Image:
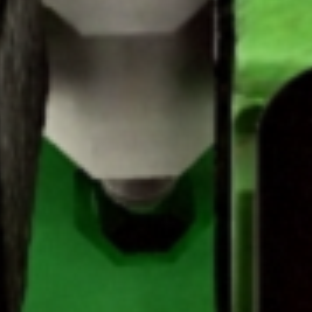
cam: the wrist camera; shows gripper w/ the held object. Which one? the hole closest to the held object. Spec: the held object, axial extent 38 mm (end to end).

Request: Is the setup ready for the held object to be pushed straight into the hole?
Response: Not yet. Swing the held object's top 3 degrees to the left and 9 degrees toward the viewer, pivoting on its lower end. Then push it straight in.
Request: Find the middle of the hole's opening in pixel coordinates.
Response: (142, 197)
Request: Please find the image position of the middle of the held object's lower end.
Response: (140, 193)
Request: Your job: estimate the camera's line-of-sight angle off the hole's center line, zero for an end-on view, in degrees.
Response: 19 degrees
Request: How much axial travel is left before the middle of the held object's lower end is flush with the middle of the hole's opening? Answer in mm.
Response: 0.8 mm
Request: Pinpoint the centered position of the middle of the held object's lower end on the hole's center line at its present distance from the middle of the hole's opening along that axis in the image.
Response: (142, 194)
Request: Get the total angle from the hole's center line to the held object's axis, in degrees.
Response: 9 degrees
